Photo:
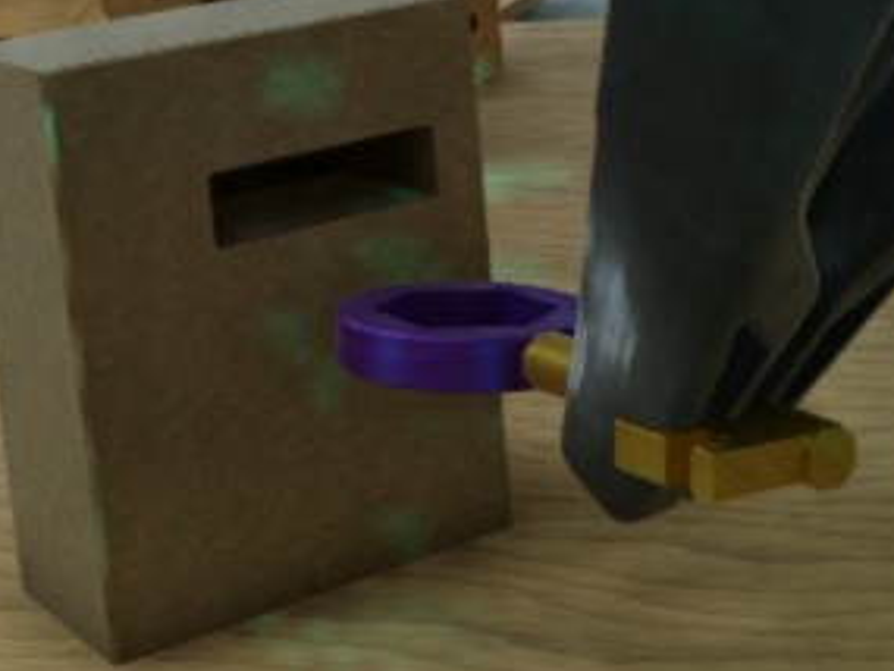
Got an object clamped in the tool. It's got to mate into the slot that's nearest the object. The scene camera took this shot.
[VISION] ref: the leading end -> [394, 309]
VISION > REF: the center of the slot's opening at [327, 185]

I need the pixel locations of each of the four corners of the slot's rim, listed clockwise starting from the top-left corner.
[207, 174], [432, 123], [438, 195], [216, 250]
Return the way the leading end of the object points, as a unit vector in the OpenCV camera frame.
[-0.53, -0.09, 0.85]
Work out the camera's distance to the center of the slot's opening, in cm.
18.7 cm
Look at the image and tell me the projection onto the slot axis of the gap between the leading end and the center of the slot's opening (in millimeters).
13 mm
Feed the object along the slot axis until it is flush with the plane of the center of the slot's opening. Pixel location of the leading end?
[322, 282]
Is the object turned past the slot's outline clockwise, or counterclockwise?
clockwise
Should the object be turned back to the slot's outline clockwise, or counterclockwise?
counterclockwise
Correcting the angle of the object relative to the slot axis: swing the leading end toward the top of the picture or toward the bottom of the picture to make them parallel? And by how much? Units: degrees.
up, 0.8 degrees
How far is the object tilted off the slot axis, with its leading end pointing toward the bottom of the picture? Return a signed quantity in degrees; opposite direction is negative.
0.8
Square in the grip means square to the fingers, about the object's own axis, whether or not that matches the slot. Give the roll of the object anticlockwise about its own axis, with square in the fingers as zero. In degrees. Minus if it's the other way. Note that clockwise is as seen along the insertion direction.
-7.0
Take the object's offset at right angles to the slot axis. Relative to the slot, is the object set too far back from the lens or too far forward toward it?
Too far back from the lens, 3 mm.
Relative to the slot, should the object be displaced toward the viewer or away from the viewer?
Toward the viewer
